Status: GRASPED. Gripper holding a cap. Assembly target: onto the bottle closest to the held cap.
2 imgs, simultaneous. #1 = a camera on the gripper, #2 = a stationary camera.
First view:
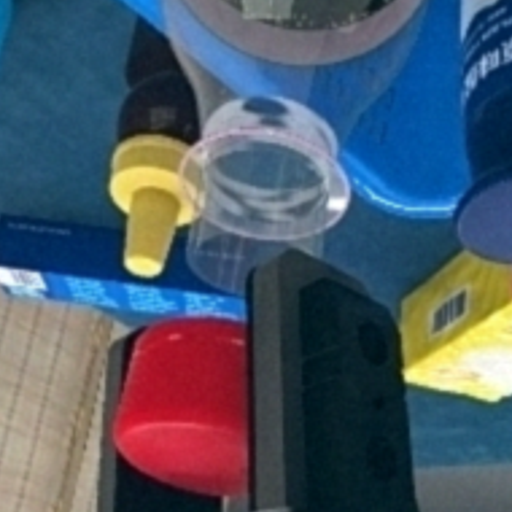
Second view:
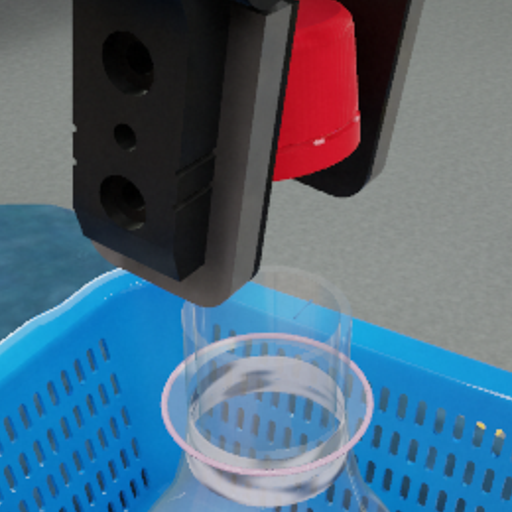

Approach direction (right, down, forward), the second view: [-0.01, 0.78, 0.63]
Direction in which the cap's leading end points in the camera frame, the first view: [0.16, -0.87, 0.47]
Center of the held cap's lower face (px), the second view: x=246, y=144
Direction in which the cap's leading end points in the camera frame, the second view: [0.06, 0.85, 0.52]
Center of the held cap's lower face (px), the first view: x=226, y=370
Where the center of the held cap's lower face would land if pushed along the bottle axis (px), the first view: x=245, y=246
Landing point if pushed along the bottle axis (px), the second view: x=249, y=288
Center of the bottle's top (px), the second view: x=266, y=312
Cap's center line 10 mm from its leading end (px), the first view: x=215, y=424
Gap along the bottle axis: 23.8 mm
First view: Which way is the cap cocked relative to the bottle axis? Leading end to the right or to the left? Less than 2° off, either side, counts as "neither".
Right
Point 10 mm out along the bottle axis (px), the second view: x=266, y=254
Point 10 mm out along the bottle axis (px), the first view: x=246, y=314
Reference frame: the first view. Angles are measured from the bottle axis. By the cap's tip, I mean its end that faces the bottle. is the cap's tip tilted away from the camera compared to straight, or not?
yes
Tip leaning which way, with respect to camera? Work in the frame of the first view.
Away from the camera.
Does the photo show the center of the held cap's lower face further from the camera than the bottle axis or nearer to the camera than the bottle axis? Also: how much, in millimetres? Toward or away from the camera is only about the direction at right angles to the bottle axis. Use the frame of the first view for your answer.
6.2 mm nearer
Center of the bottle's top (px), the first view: x=253, y=265
